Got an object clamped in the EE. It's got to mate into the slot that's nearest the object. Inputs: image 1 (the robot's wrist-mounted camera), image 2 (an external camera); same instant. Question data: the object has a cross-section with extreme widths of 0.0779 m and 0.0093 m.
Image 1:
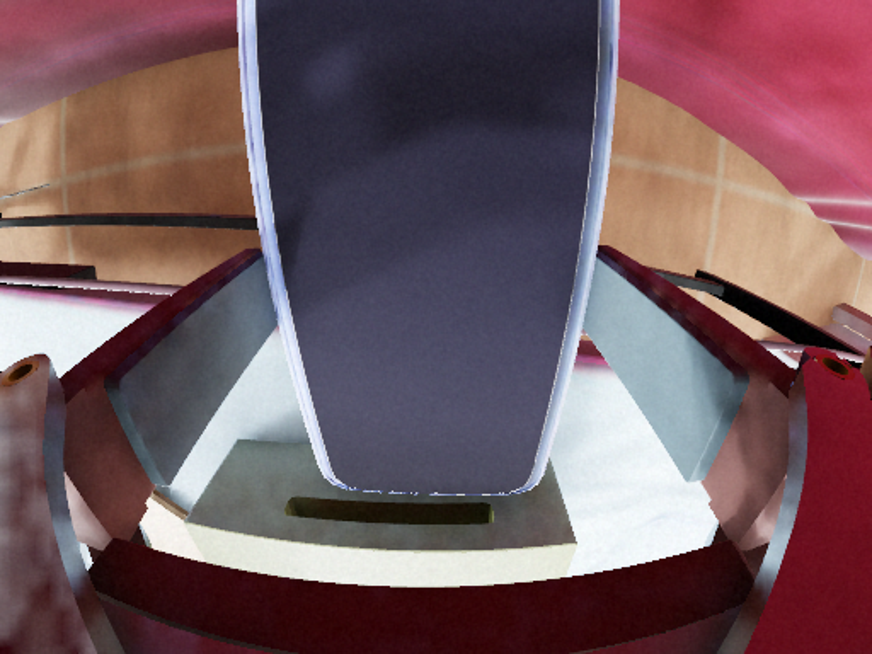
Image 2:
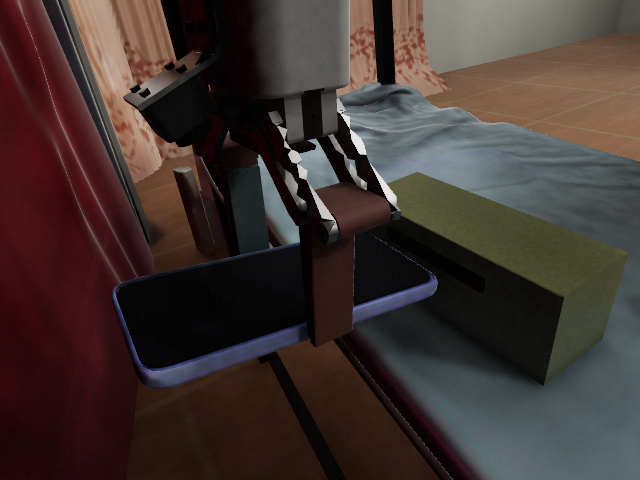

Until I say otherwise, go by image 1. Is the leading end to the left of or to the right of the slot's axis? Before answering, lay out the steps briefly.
Leading end at (431,487), slot at (386,512)
Gap along the axis ≈ 9.8 mm
Pushed straight in, it lands at (431,505)
Its miss has a component of 46.1 px to the right
Scale that way ≈ 2.67 px/mm
Offset = 46.1 / 2.67 = 17.3 mm
So: right

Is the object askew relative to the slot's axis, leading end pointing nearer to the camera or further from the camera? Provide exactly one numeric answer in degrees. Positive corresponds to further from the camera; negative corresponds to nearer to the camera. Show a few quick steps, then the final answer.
Leading end at (431,487)
50 mm back along its center line: (429,383)
If it were straight, that would be at (427,366)
The difference has a component of 15.4 px nearer to the camera
At about 1.67 px/mm, that's 15.4 / 1.67 = 9.2 mm
Its back end leans asin(9.2 / 50) = 11° that way, so its leading end points further from the camera
So: 11

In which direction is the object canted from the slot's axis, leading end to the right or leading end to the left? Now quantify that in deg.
1° right

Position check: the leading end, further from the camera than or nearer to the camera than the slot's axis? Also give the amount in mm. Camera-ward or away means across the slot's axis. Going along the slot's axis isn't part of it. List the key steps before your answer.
Image 1: leading end at (431,487), slot at (386,512)
Image 2: leading end at (399,256), slot at (430,256)
Let g be the gap along the axis, d the offset away from image 1's camera, and s the offset to the right in image 1
s ≈ 17.2 mm
In image 1 it looks 7.1 mm out along the axis: 0.67 g + 0.74 d - 0.06 s = 7.1
In image 2 it looks -8.5 mm across the axis (down is positive): 0.8 d - 0.59 s = -8.5
Solving: g = 9.9 mm, d = 2.1 mm
So: 2.1 mm further
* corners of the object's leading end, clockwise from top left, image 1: (344,473), (519,478), (522,496), (340,491)
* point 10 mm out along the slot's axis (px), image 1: (383,494)
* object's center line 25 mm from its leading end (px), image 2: (367,265)
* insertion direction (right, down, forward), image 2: [0.83, -0.36, 0.42]
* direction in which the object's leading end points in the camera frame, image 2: [0.85, -0.19, 0.50]
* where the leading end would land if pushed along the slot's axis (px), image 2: (411,251)

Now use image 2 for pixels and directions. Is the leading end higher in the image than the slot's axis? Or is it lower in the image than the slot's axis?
higher

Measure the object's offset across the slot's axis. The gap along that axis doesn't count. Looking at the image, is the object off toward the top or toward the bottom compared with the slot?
It's off toward the top of the image.
